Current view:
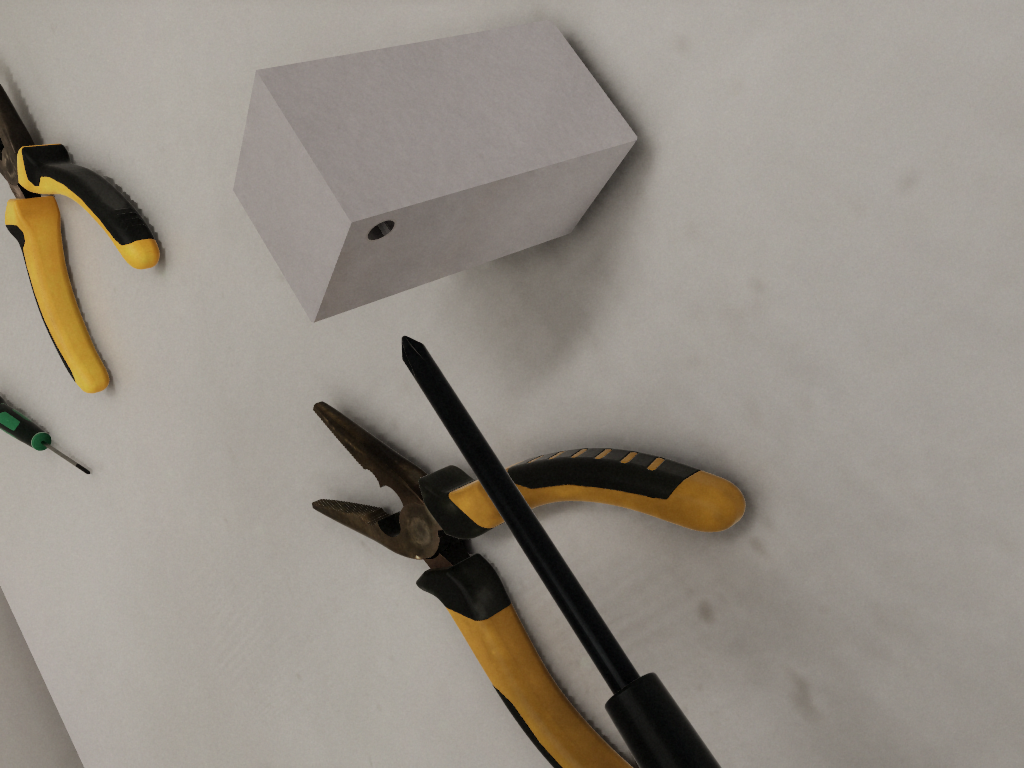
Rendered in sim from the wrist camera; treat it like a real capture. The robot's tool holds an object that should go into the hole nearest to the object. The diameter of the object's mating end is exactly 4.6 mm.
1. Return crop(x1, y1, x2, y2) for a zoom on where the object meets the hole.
crop(220, 140, 570, 490)
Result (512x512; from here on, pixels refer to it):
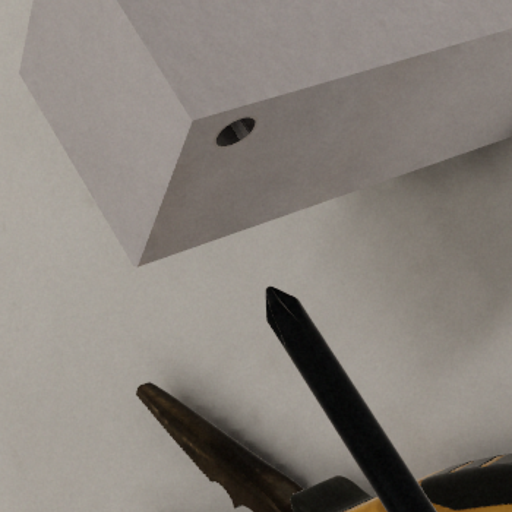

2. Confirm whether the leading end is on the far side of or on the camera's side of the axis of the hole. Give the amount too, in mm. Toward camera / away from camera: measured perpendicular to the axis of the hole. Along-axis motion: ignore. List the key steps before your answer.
Leading end at (268, 288), hole at (235, 132)
Gap along the axis ≈ 17.2 mm
Pushed straight in, it lands at (199, 176)
Its miss has a component of 18.9 px away from the camera
Scale that way ≈ 3.51 px/mm
Offset = 18.9 / 3.51 = 5.4 mm
Answer: 5.4 mm to the far side

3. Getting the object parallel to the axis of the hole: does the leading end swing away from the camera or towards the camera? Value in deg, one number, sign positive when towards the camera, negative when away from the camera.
+15
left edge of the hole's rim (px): (216, 143)
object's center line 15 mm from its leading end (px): (326, 379)
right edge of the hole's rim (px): (254, 120)
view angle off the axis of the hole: 65 degrees
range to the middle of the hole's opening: 16.4 cm
